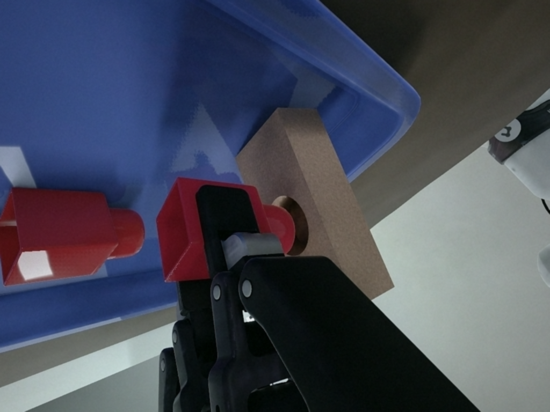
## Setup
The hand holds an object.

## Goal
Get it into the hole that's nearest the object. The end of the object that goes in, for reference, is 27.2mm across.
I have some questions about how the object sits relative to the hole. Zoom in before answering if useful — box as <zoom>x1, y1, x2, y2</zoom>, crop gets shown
<zoom>100, 110, 330, 340</zoom>
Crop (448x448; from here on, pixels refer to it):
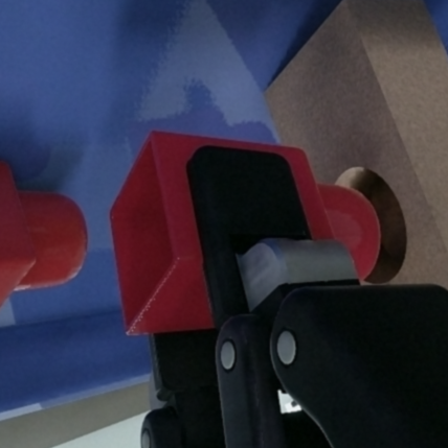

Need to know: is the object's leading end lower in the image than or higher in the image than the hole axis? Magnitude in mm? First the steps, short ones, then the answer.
Leading end at (355, 237), hole at (365, 226)
Gap along the axis ≈ 4.1 mm
Pushed straight in, it lands at (367, 234)
Its miss has a component of 8.7 px toward the bottom of the picture
Scale that way ≈ 3.76 px/mm
Offset = 8.7 / 3.76 = 2.3 mm
Answer: Lower, 2.3 mm

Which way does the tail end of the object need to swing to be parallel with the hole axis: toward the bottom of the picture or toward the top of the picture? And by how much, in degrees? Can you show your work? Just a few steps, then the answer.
Leading end at (355, 237)
50 mm back along its center line: (170, 234)
If it were straight, that would be at (173, 287)
The difference has a component of 52.1 px toward the top of the picture
At about 4.7 px/mm, that's 52.1 / 4.7 = 11.1 mm
Its tail end leans asin(11.1 / 50) = 13° that way, so its leading end points toward the bottom of the picture
Answer: Down, 13°
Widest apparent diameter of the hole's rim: 119 px
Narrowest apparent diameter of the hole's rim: 73 px
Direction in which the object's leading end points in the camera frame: [0.80, 0.06, 0.60]
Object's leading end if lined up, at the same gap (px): (353, 229)
